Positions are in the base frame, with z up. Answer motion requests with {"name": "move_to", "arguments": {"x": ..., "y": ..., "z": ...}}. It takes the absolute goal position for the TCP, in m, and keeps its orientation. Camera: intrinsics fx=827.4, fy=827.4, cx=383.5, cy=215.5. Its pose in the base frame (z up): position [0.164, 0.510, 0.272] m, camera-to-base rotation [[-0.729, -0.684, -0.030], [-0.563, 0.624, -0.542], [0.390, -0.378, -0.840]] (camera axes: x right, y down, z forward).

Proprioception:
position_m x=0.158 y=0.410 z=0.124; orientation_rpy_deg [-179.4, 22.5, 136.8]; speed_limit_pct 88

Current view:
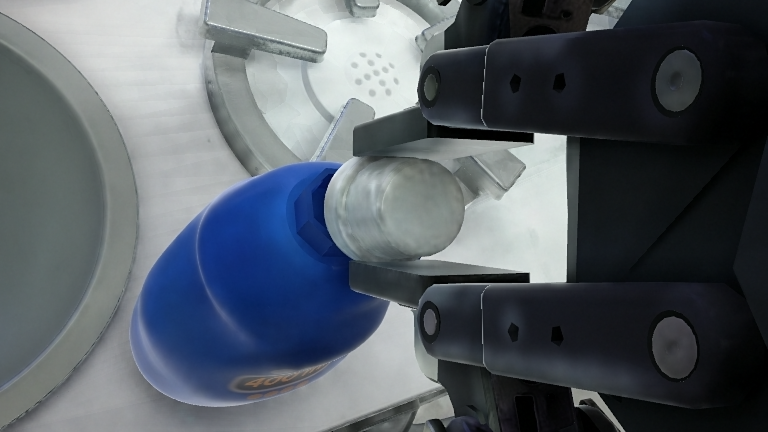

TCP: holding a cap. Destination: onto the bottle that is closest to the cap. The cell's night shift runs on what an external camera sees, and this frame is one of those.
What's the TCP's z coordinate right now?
0.124 m
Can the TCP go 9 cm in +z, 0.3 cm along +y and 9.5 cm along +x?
{"name": "move_to", "arguments": {"x": 0.253, "y": 0.413, "z": 0.214}}
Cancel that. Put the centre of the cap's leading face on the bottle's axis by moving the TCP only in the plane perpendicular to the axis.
{"name": "move_to", "arguments": {"x": 0.163, "y": 0.411, "z": 0.124}}
